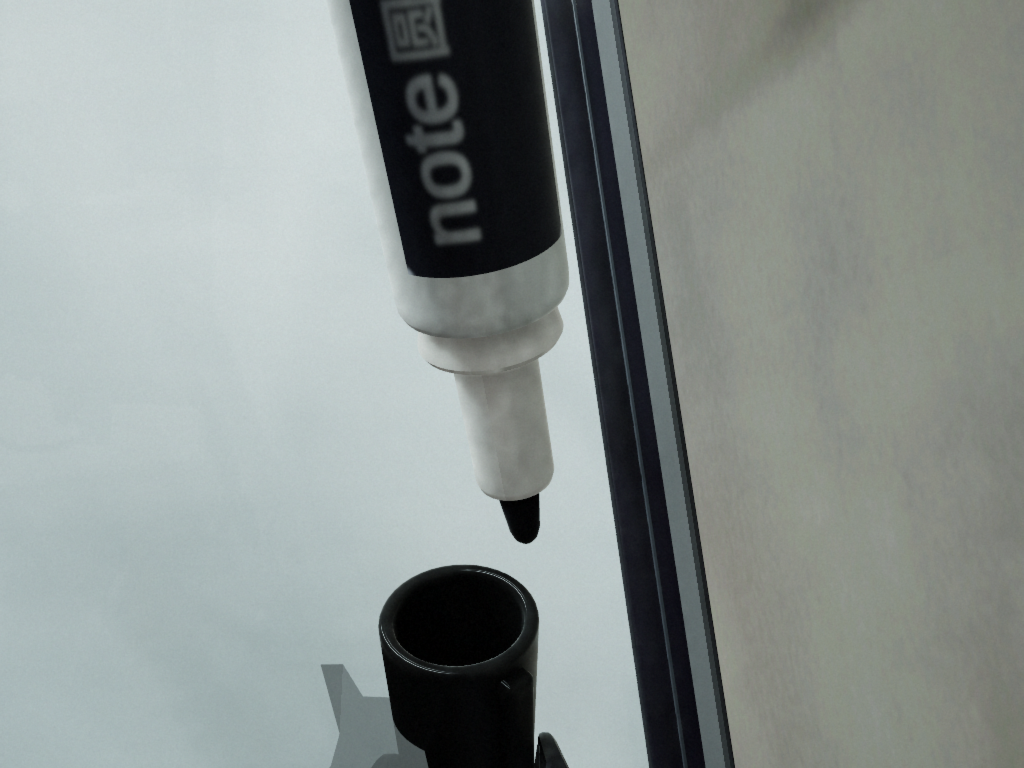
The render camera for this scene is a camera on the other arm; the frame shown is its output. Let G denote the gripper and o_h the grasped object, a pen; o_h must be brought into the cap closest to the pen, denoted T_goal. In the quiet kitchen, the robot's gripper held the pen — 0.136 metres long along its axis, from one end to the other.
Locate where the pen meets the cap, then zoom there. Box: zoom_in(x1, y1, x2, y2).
zoom_in(280, 198, 850, 768)
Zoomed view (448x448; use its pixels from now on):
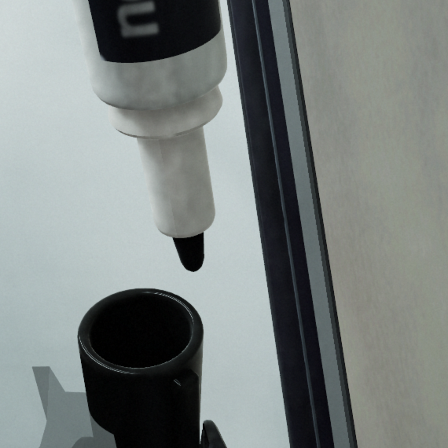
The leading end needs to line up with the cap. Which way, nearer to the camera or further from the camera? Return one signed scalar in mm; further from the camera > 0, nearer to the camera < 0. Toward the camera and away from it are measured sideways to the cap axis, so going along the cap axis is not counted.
-10
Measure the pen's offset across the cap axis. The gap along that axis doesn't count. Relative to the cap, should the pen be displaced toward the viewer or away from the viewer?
Toward the viewer
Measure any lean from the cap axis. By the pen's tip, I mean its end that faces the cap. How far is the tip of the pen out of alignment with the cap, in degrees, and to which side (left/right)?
8 degrees, right
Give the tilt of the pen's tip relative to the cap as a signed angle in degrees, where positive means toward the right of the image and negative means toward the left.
+8°
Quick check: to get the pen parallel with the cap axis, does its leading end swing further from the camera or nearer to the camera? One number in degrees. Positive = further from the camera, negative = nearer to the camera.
1
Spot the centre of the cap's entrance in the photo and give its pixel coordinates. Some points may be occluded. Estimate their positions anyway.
(140, 327)
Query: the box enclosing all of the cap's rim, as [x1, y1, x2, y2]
[88, 293, 191, 365]
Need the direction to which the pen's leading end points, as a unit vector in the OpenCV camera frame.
[0.15, 0.85, 0.50]
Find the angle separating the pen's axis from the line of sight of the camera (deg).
52
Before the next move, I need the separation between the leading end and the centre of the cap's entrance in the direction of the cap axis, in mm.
0
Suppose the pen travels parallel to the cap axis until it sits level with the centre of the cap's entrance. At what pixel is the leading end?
(194, 270)
